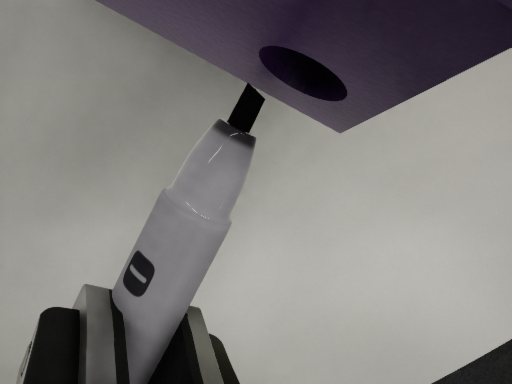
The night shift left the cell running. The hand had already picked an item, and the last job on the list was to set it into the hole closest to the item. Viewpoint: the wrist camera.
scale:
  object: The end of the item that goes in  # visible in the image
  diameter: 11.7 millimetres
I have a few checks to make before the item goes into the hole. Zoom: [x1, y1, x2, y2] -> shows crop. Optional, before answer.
[120, 0, 400, 280]
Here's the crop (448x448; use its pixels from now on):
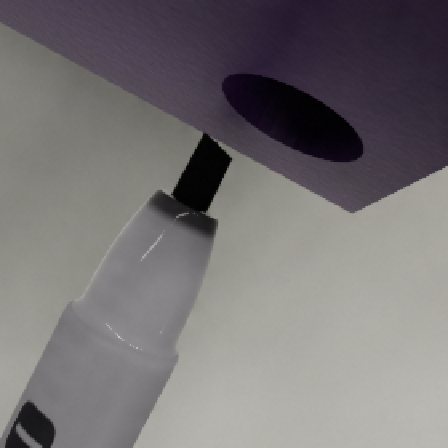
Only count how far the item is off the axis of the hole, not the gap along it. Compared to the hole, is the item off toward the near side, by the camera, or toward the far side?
Toward the far side, 12.0 mm.
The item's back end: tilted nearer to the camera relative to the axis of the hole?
no
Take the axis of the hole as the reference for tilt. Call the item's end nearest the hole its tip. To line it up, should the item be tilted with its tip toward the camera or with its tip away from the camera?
Tilt it 15° with its tip away from the camera.
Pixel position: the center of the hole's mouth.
(291, 120)
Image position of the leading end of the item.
(220, 140)
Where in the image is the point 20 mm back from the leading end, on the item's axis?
(148, 283)
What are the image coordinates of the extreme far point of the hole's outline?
(277, 141)
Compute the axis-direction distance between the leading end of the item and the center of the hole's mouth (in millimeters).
2.1
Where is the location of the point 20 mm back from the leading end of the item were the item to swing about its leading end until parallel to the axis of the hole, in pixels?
(145, 285)
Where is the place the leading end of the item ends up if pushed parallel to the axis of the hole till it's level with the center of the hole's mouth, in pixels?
(228, 125)
